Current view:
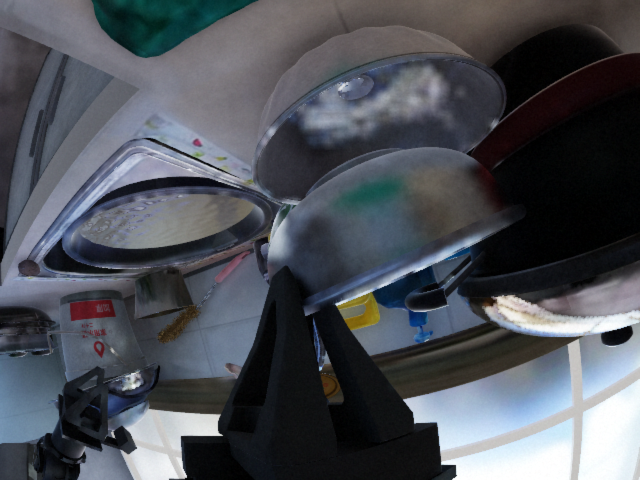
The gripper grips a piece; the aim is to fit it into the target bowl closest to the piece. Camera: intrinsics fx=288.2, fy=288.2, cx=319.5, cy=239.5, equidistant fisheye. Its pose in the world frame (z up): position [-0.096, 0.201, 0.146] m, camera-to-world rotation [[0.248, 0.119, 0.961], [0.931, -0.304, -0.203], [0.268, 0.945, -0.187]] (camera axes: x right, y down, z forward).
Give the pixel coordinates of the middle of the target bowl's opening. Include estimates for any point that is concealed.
(386, 153)

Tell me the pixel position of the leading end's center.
(359, 183)

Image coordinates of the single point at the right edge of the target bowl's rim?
(498, 117)

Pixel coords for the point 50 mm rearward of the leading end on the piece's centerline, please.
(392, 254)

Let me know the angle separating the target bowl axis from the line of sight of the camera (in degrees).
67°

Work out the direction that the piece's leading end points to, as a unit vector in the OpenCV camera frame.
[-0.36, -0.90, 0.24]

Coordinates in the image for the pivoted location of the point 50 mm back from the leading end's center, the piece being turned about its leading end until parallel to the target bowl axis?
(384, 258)

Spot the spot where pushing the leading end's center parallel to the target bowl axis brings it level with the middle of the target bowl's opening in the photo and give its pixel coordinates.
(351, 159)

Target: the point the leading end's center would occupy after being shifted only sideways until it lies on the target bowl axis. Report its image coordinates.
(396, 176)

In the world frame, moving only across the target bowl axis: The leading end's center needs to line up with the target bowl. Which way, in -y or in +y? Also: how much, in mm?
+y, 24.7 mm

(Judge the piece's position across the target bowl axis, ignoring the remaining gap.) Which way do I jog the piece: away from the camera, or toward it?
away

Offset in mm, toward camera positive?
10.0 mm

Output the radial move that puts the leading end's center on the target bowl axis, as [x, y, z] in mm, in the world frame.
[8.6, 24.7, 0.0]

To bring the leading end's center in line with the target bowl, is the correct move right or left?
Right

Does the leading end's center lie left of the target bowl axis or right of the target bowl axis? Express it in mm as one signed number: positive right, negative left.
-24.2

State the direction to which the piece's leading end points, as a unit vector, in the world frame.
[0.03, -0.11, -0.99]

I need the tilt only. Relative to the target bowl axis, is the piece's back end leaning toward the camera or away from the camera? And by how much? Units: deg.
Toward, 1°

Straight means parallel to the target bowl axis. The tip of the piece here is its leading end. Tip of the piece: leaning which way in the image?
Left
